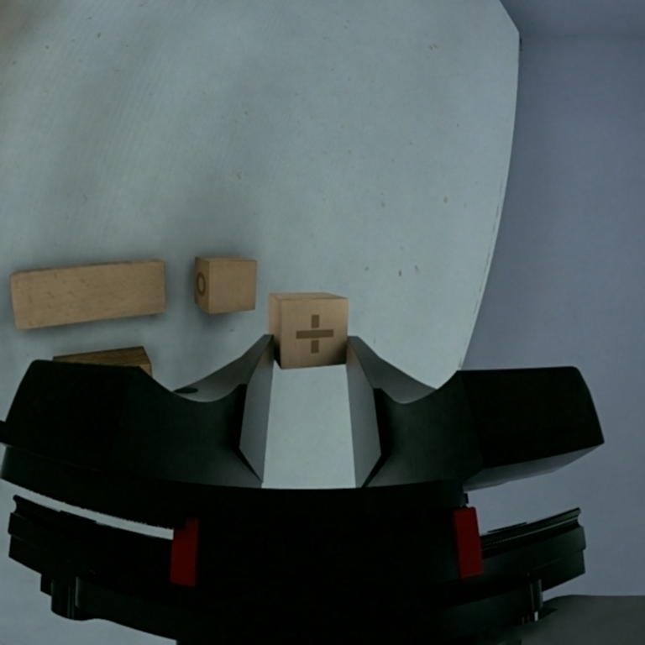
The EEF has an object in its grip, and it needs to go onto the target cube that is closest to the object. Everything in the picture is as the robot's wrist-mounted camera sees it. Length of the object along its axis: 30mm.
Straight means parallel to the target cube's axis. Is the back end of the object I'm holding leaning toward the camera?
Yes.
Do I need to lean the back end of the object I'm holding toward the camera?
No.
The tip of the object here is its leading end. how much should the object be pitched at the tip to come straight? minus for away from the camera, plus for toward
+21°
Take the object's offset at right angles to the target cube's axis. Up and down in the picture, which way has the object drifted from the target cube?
Down
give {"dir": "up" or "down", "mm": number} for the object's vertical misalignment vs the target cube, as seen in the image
{"dir": "down", "mm": 3.0}
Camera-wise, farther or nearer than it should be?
Farther
